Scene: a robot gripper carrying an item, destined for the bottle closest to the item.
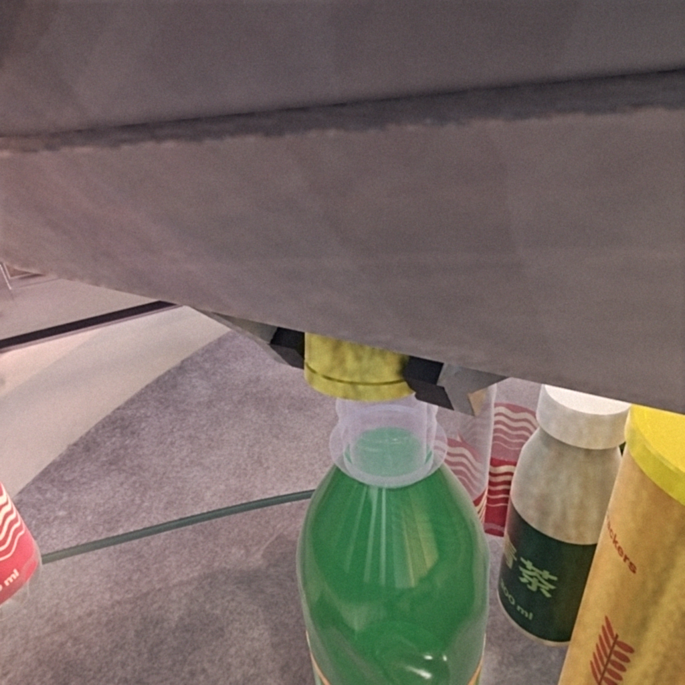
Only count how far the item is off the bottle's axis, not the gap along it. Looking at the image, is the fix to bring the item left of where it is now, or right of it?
The fix is to bring it right.

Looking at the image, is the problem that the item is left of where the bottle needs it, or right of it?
It's left of it.

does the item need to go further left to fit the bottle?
no

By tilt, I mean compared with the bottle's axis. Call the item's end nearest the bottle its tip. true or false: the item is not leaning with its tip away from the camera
true

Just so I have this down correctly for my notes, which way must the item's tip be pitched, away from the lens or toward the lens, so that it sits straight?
Away

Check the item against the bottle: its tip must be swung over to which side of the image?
Right

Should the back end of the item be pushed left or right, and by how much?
Left, 5°
